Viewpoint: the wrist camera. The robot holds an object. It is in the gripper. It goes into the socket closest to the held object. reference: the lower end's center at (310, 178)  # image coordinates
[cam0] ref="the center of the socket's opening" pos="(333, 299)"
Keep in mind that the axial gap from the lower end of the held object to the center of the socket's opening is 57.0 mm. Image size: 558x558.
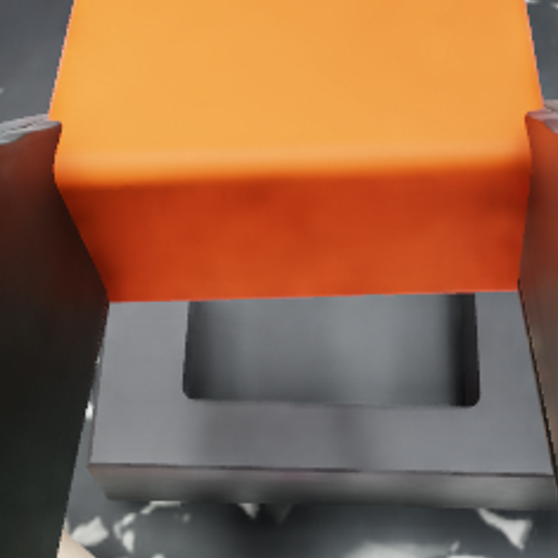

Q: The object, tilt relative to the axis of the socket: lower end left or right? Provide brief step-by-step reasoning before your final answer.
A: Lower end at (310, 178)
20 mm back along its center line: (295, 46)
If it were straight, that would be at (318, 81)
The difference has a component of 28.1 px left
At about 10.79 px/mm, that's 28.1 / 10.79 = 2.6 mm
Its tail end leans asin(2.6 / 20) = 7° that way, so its lower end points right
=> right
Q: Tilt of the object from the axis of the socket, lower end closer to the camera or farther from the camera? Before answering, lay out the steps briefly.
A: If it were straight, the object would be seen about 27° from end-on
It's seen about 38° from end-on
Its tail end leans 38 - 27 = 11° farther from the camera, so its lower end points closer to the camera
=> closer
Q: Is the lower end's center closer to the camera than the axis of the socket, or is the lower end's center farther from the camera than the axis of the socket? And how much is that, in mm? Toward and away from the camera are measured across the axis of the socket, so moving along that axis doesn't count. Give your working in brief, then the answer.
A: Lower end at (310, 178), socket at (333, 299)
Gap along the axis ≈ 57.0 mm
Pushed straight in, it lands at (295, 343)
Its miss has a component of 48.1 px closer to the camera
Scale that way ≈ 6.17 px/mm
Offset = 48.1 / 6.17 = 7.8 mm
=> closer, 7.8 mm
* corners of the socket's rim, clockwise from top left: (197, 200), (470, 209), (481, 407), (180, 399)
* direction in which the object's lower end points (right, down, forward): [0.05, 0.65, 0.76]
